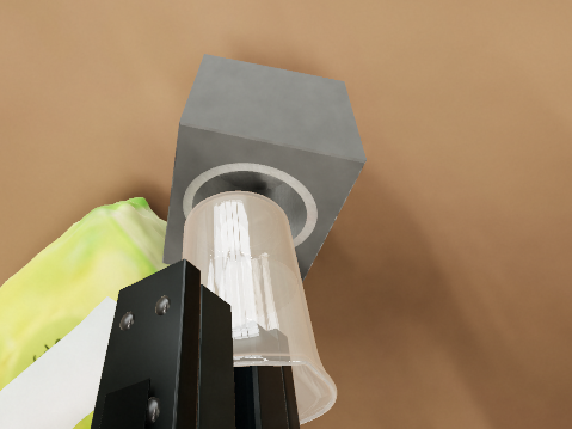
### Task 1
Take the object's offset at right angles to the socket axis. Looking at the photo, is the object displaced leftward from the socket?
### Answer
Yes
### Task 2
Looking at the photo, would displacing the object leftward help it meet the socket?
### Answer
No
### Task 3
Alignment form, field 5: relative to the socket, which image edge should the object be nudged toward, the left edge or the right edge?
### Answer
Right edge
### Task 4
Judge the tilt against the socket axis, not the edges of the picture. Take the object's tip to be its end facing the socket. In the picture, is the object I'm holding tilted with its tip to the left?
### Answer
Yes
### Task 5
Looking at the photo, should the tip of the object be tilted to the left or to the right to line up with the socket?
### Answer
To the right.
